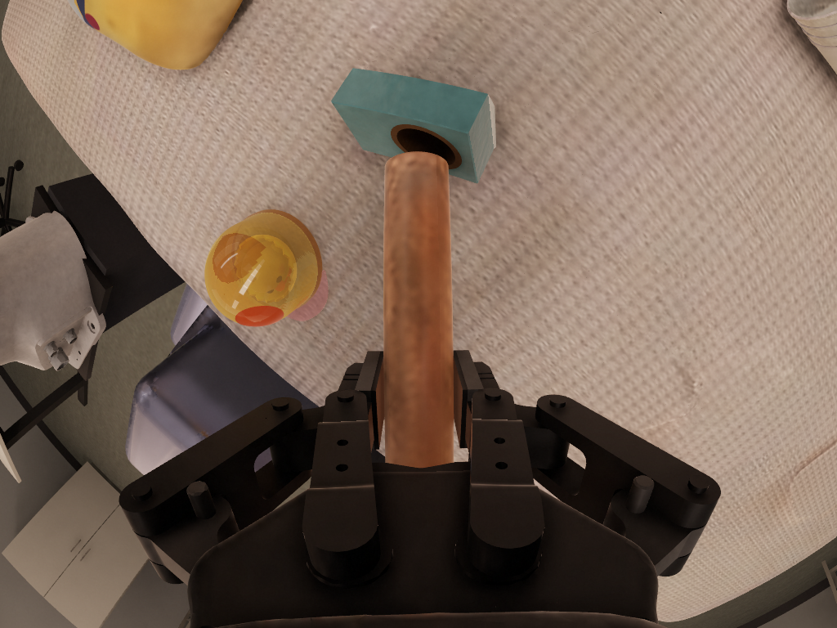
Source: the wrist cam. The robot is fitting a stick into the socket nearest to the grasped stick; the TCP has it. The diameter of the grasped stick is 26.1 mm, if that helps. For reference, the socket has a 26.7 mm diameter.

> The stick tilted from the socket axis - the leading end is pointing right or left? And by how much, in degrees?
24.3 degrees left

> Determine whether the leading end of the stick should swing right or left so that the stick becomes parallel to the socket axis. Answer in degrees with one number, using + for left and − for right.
-24.3

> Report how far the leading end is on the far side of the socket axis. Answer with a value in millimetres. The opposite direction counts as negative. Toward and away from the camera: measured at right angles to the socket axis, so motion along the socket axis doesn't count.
0.4

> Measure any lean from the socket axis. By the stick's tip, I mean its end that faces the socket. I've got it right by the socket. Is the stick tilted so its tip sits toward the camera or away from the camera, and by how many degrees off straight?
Tip away from the camera, 7.1°

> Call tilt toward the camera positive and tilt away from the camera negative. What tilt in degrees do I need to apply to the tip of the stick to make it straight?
+7.1°

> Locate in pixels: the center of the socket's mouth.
(425, 147)

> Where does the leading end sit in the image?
(416, 165)

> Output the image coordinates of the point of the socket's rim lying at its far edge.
(419, 158)

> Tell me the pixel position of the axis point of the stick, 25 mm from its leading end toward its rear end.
(417, 222)

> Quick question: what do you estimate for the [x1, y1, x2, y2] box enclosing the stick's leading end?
[384, 150, 448, 178]

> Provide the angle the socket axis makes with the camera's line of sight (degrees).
64.7

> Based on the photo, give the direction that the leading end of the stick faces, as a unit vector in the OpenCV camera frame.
[-0.01, -1.00, 0.09]

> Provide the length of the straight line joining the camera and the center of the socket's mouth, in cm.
17.1 cm

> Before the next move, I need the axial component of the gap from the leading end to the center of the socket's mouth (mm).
9.1

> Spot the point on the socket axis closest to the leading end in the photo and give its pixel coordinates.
(416, 165)

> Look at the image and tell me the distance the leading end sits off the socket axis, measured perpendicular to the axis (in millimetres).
0.4

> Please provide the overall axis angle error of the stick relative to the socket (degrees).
25.3
